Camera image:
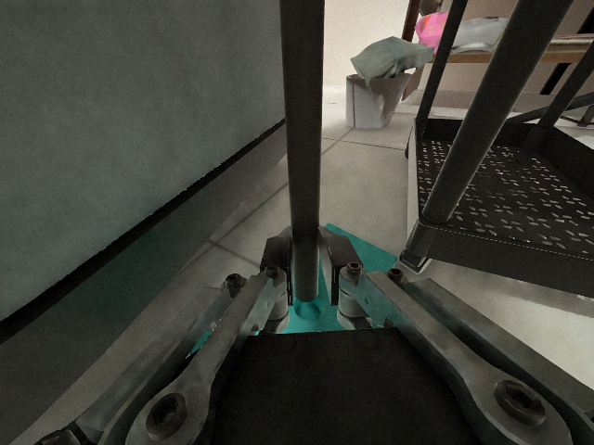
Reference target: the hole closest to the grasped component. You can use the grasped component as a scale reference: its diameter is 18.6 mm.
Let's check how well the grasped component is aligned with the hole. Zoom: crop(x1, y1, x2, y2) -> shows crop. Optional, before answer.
crop(230, 210, 360, 340)
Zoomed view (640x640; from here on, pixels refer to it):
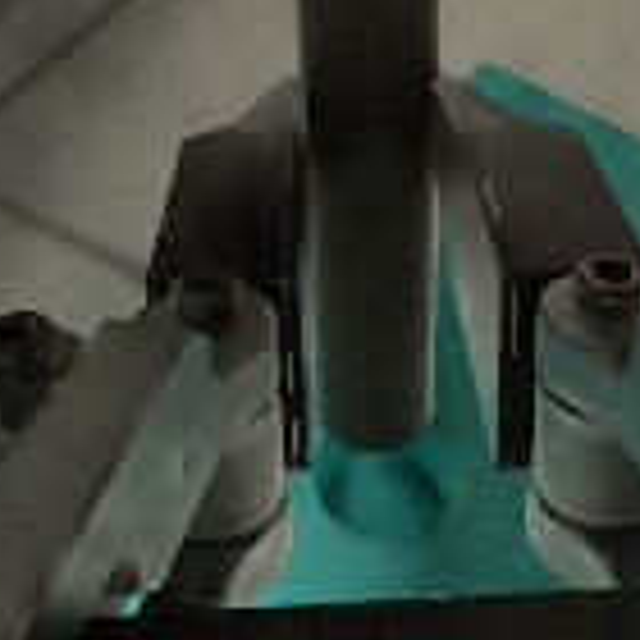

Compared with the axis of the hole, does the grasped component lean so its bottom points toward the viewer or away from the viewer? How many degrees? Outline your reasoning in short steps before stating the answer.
Bottom at [373, 406]
50 mm back along its center line: [369, 140]
If it were straight, that would be at [368, 196]
The difference has a component of 62.1 px away from the viewer
At about 5.55 px/mm, that's 62.1 / 5.55 = 11.2 mm
Its rear end leans asin(11.2 / 50) = 13° that way, so its bottom points toward the viewer
Answer: Toward, 13°

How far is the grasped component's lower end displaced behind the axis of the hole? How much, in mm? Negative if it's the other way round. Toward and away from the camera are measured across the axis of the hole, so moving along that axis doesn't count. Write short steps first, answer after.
Bottom at [373, 406], hole at [380, 471]
Gap along the axis ≈ 12.5 mm
Pushed straight in, it lands at [374, 446]
Its miss has a component of 25.1 px away from the viewer
Scale that way ≈ 5.74 px/mm
Offset = 25.1 / 5.74 = 4.4 mm
Answer: 4.4
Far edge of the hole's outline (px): [379, 408]
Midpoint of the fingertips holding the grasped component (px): [364, 89]
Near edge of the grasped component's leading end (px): [374, 454]
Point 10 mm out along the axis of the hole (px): [380, 439]
